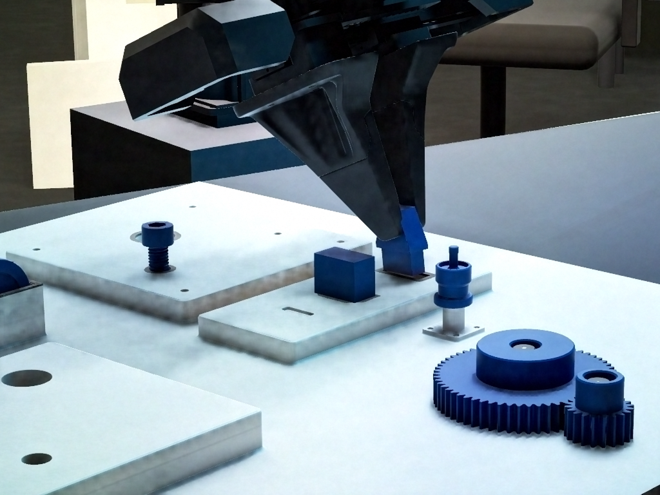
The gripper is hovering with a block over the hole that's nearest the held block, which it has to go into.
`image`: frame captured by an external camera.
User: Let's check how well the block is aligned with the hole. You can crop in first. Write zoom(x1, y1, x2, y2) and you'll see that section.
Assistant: zoom(350, 200, 450, 300)
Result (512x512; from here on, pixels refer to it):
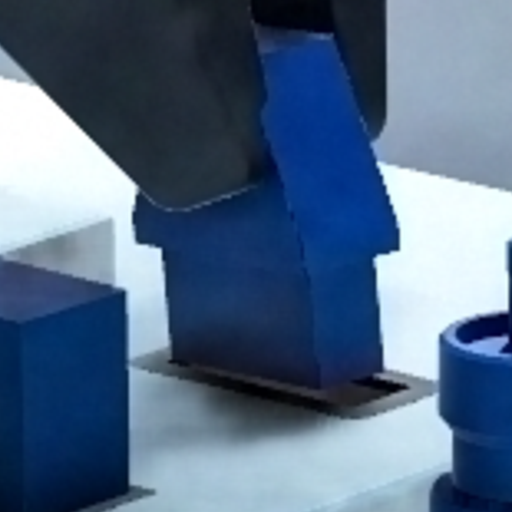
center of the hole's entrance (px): [288, 374]
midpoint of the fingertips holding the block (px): [276, 179]
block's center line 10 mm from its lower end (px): [266, 241]
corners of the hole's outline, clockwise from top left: [163, 361], [224, 341], [415, 386], [354, 408]
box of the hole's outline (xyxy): [163, 341, 415, 408]
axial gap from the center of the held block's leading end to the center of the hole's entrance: 1.4 mm
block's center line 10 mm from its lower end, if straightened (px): [277, 242]
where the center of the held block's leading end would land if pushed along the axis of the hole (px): [277, 383]
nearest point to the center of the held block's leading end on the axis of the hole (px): [288, 357]
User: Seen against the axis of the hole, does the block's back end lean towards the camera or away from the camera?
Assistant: away
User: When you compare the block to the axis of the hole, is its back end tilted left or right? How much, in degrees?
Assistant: left, 5°
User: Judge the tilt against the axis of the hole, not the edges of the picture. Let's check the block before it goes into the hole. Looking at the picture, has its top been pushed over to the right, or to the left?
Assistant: Left
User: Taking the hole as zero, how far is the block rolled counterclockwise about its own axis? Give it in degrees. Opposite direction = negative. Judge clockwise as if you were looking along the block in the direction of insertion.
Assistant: -11
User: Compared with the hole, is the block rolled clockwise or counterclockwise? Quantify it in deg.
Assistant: clockwise, 11°
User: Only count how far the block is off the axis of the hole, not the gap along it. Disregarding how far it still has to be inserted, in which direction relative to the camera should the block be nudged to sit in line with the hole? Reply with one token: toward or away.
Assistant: away
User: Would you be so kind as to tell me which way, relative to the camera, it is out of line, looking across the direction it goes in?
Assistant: Toward the camera
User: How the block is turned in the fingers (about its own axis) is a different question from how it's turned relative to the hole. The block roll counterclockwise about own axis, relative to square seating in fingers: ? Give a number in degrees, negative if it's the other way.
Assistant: -11
